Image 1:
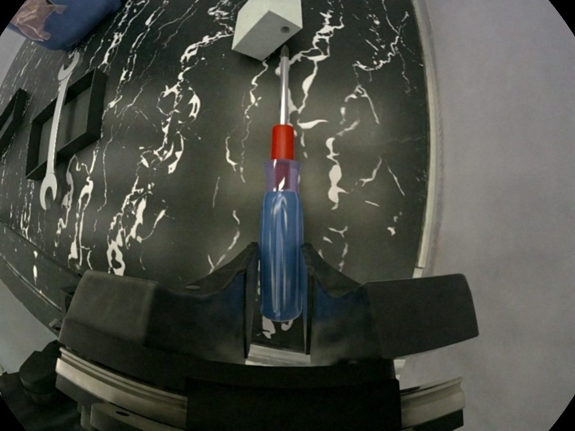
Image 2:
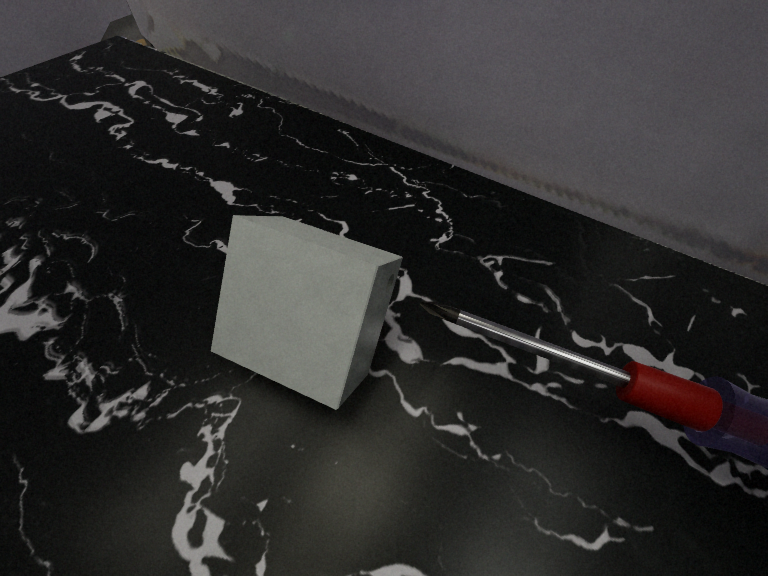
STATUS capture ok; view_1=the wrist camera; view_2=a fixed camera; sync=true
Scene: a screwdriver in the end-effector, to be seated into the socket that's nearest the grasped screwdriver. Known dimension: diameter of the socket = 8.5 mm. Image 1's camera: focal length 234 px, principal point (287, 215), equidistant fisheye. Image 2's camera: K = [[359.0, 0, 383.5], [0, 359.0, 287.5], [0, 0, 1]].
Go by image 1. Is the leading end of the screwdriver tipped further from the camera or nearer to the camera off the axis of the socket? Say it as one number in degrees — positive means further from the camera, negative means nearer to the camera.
0
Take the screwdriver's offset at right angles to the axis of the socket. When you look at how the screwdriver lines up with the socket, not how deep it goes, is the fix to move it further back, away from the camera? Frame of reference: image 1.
No
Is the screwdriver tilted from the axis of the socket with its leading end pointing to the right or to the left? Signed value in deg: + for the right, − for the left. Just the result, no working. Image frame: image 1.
1
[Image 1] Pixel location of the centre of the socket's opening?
(285, 29)
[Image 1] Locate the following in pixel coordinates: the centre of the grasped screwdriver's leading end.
(285, 45)
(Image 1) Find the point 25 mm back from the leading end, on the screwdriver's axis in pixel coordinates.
(284, 67)
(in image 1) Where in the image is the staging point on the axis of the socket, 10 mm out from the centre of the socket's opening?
(285, 37)
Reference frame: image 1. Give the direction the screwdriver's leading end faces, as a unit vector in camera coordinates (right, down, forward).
[0.01, -1.00, 0.05]
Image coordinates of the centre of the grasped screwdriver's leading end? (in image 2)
(420, 303)
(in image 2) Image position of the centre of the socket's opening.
(389, 283)
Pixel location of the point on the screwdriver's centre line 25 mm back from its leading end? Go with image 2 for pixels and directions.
(480, 325)
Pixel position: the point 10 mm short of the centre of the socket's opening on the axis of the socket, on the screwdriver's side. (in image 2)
(413, 291)
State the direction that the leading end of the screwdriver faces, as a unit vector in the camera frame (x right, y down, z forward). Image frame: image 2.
[-0.91, -0.34, 0.25]
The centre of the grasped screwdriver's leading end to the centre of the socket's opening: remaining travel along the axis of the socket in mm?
13.9 mm
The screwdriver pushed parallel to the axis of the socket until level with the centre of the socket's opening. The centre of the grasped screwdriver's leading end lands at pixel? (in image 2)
(389, 291)
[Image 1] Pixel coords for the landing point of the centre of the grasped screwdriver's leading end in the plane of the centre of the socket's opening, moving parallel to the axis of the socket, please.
(285, 34)
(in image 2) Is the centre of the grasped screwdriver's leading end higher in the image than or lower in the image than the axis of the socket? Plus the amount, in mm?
lower, 3.2 mm
